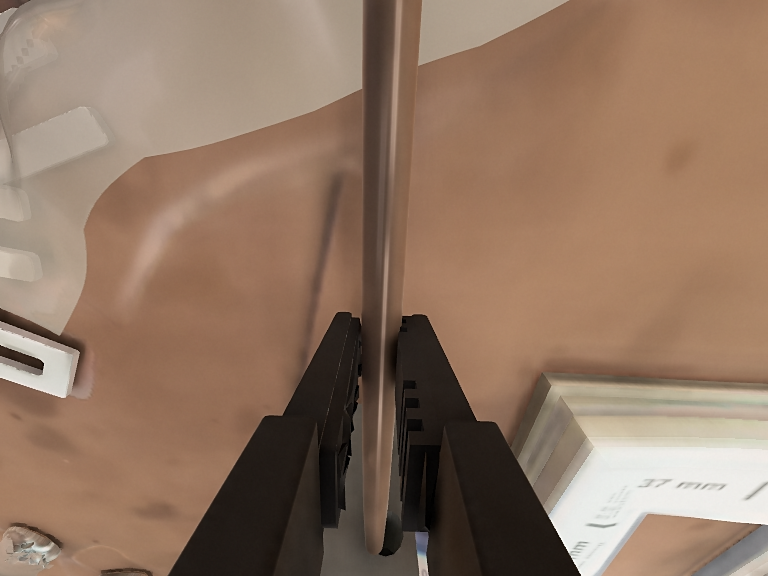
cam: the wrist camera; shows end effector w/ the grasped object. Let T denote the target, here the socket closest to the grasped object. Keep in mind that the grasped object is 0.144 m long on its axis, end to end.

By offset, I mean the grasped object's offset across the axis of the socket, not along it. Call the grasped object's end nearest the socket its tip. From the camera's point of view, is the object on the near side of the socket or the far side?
The near side.
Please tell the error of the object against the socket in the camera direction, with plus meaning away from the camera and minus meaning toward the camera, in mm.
-5.3 mm
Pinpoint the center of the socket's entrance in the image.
(384, 531)
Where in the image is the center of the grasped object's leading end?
(374, 546)
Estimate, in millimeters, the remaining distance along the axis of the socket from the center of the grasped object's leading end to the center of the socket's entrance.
2.2 mm
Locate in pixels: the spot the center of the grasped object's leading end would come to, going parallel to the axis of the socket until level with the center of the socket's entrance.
(373, 549)
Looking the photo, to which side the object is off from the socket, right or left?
Left
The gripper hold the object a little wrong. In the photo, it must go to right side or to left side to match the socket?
Right side
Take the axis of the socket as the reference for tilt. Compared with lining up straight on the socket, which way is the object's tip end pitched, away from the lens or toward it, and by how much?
Toward the lens, 8°
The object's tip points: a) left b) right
b
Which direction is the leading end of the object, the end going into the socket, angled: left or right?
right
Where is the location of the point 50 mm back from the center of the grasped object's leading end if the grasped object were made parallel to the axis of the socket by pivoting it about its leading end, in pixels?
(380, 452)
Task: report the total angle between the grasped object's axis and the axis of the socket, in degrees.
8°
